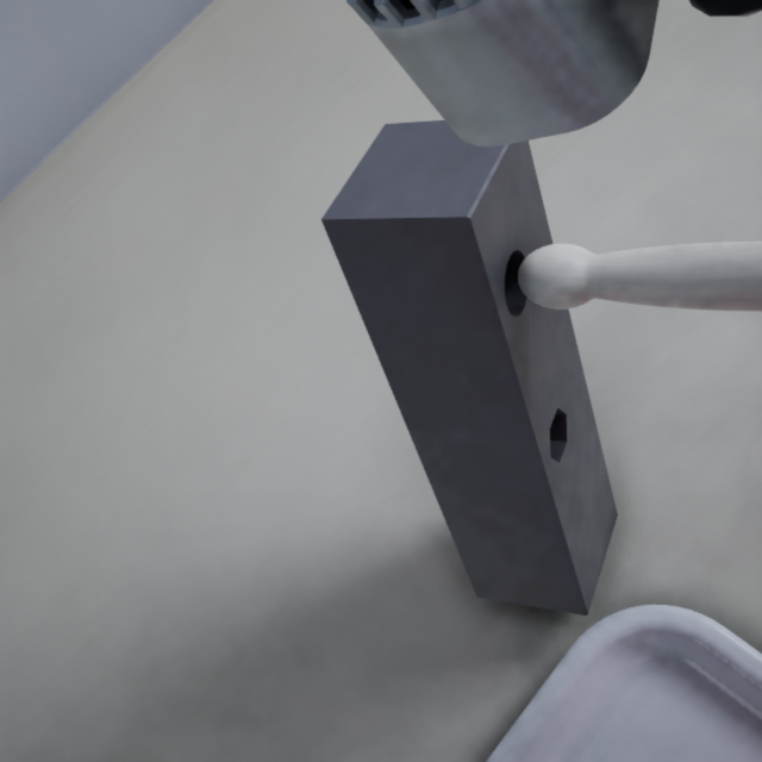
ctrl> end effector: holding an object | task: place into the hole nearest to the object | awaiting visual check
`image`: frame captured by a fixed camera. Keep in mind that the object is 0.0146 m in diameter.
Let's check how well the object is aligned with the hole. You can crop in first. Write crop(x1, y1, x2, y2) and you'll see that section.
crop(480, 130, 740, 390)
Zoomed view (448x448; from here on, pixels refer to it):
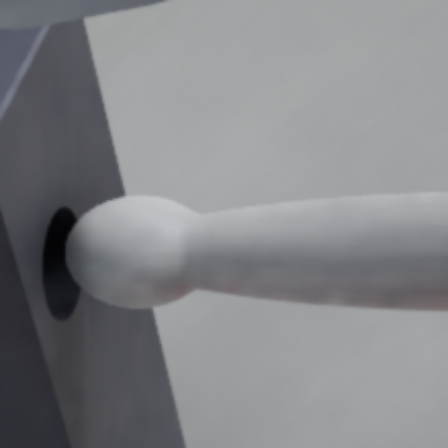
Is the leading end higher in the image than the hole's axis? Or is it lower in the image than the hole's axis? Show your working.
Leading end at (67, 252), hole at (63, 264)
Gap along the axis ≈ 1.5 mm
Pushed straight in, it lands at (57, 252)
Its miss has a component of 12.4 px up in the image
Scale that way ≈ 7.5 px/mm
Offset = 12.4 / 7.5 = 1.7 mm
So: higher
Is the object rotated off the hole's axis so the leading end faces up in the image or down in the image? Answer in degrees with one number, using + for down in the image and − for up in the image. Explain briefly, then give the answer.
Leading end at (67, 252)
30 mm back along its center line: (294, 252)
If it were straight, that would be at (294, 254)
The difference has a component of 2.6 px up in the image
At about 8.06 px/mm, that's 2.6 / 8.06 = 0.3 mm
Its back end leans asin(0.3 / 30) = 1° that way, so its leading end points down in the image
So: 1
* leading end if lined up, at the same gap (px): (74, 264)
